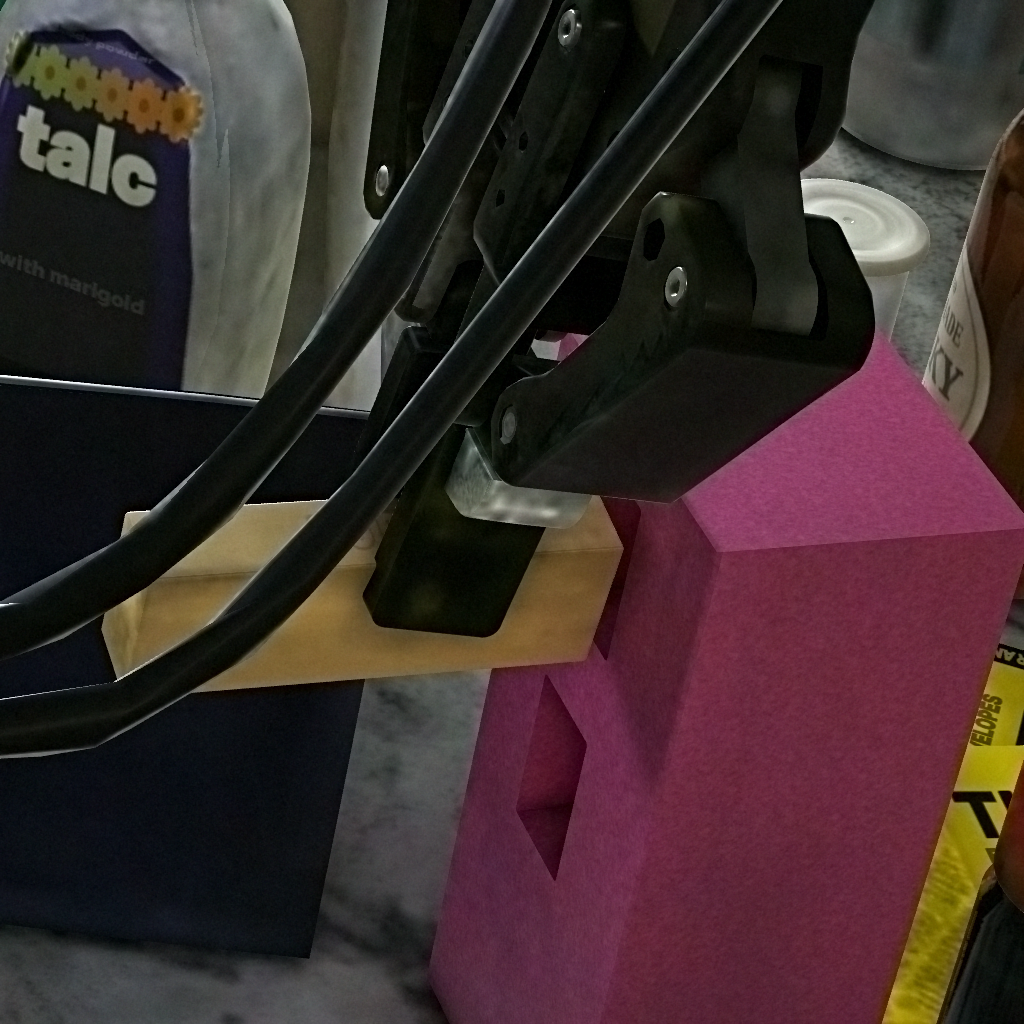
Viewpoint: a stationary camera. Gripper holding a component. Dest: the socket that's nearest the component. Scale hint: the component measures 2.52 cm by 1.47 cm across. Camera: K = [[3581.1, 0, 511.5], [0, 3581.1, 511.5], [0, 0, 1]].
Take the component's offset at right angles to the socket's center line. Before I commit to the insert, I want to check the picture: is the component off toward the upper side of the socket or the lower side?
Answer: It's off toward the lower side in the picture.
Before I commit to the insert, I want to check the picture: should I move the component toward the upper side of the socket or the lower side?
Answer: Move it toward the upper side in the picture.
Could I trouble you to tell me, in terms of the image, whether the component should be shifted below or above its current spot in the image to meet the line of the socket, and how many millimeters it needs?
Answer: Above, 3.1 mm
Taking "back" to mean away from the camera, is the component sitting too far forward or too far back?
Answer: too far forward
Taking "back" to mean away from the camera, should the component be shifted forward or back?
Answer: back
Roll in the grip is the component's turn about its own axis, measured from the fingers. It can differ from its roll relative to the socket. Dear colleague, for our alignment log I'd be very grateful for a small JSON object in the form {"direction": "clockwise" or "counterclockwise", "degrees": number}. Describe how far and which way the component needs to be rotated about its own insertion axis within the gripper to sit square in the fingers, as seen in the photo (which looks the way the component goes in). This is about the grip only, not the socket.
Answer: {"direction": "counterclockwise", "degrees": 8}
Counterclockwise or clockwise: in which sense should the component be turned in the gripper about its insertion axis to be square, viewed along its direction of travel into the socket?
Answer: Counterclockwise
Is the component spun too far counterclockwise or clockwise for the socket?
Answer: Clockwise
